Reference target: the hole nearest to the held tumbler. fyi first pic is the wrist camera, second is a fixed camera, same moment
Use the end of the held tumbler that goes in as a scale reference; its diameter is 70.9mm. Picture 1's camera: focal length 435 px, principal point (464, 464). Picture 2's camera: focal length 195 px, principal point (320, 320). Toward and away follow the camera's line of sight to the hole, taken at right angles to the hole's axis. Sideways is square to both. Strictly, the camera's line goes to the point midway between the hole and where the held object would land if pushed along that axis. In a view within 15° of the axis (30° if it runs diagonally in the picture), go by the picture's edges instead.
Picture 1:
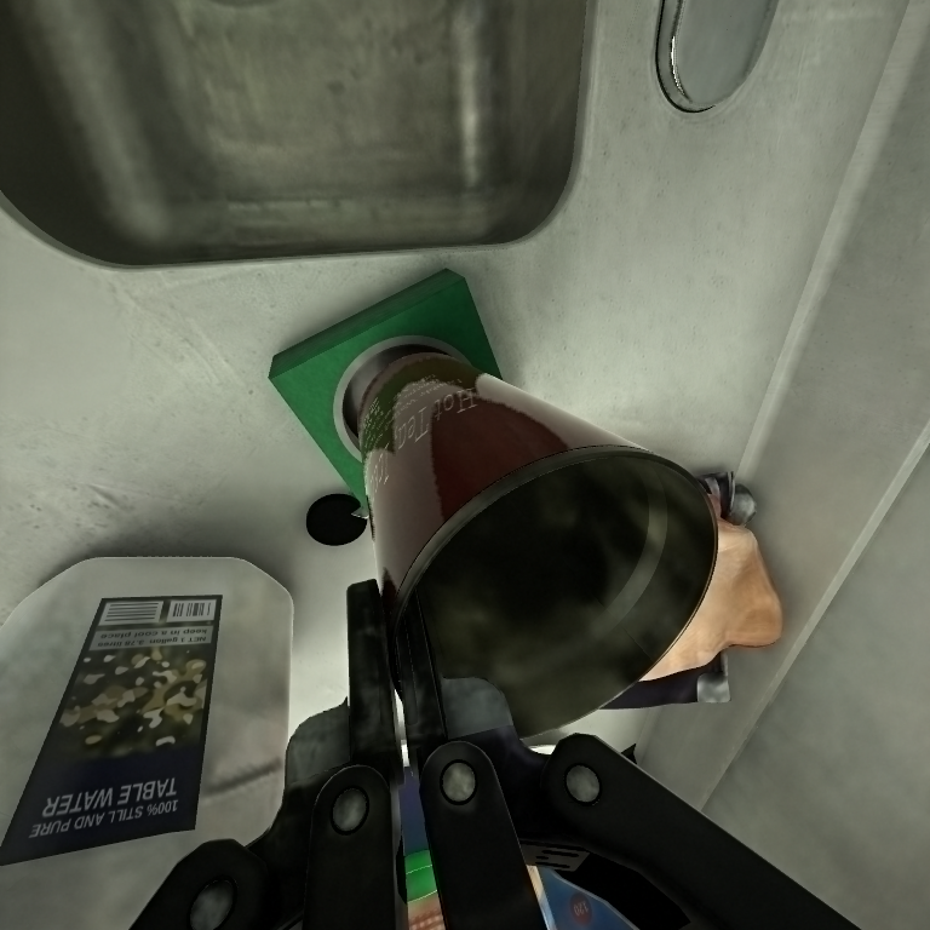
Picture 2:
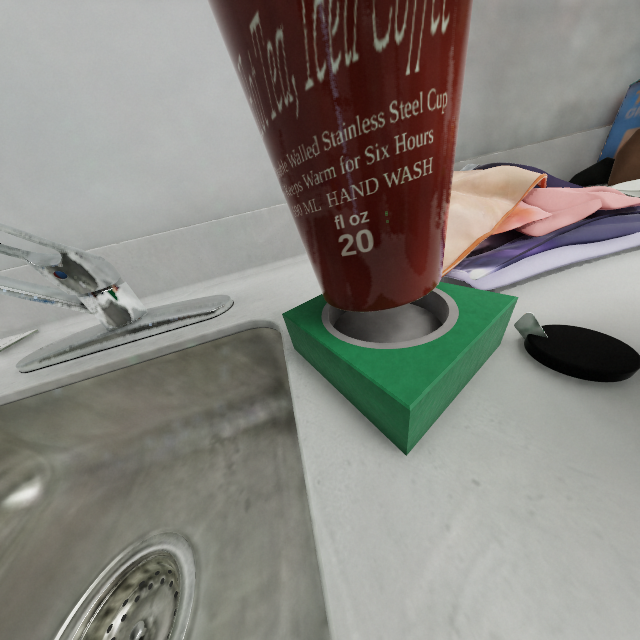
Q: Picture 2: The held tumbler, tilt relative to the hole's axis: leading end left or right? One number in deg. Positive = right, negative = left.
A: +5.3

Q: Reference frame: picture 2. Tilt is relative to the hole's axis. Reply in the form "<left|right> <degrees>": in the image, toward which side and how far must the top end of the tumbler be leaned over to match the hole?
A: right 5.3

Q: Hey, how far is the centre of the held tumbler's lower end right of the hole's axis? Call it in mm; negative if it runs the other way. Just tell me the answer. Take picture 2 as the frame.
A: -3.1

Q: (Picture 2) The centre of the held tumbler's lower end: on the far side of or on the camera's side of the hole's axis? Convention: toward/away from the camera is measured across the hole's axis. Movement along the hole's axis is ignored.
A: far side
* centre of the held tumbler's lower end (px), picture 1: (425, 419)
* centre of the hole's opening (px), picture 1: (411, 411)
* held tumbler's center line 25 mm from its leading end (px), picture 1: (438, 437)
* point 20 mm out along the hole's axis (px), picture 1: (419, 427)
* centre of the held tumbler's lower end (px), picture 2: (376, 283)
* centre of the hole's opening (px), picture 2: (382, 306)
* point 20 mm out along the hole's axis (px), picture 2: (382, 277)
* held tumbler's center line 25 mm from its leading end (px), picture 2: (370, 242)
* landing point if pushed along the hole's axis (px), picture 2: (377, 303)
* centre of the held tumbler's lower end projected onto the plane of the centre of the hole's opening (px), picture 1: (419, 408)
